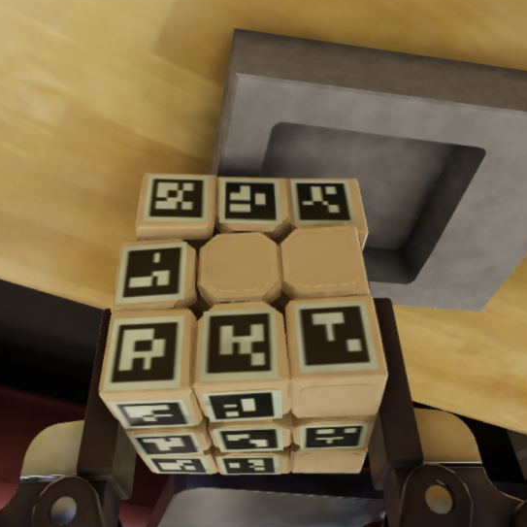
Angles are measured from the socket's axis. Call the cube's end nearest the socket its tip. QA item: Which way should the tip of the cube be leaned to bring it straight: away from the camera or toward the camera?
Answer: The tip should be leaned 4° away from the camera.
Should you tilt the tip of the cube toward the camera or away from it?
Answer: away
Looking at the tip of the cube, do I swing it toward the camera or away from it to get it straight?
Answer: Away
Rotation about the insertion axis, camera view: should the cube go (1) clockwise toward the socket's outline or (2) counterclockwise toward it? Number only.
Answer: 1
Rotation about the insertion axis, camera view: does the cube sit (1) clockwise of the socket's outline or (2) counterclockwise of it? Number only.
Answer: 2
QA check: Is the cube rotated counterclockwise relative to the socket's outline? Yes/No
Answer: Yes
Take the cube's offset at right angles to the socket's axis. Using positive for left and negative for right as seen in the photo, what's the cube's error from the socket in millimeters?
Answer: +31.4 mm
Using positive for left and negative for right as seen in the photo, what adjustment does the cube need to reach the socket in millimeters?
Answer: -31.4 mm
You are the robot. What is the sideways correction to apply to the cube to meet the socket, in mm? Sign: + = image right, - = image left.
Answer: +31.4 mm
